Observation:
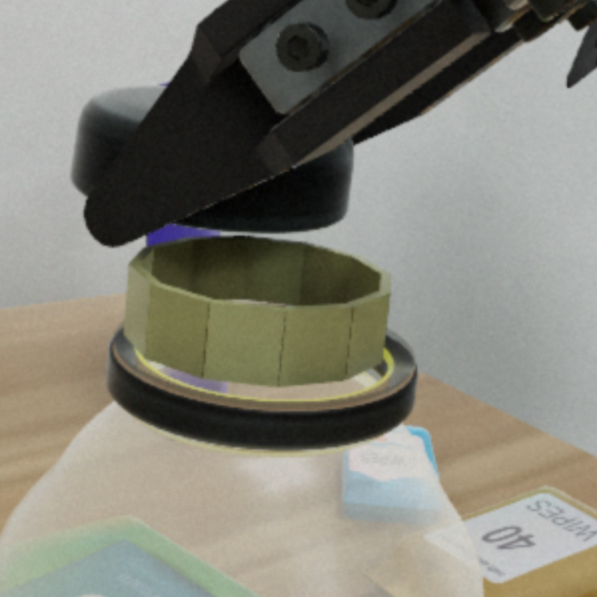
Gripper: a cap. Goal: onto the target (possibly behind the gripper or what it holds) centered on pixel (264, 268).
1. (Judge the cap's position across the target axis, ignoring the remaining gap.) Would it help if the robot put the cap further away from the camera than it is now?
No

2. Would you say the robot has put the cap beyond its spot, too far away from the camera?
Yes

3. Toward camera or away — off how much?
19.5 mm away from the camera.

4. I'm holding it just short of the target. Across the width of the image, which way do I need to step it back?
To the right.

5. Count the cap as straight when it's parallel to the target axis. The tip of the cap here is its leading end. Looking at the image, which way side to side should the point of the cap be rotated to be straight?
Right

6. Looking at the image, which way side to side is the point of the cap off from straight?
Left
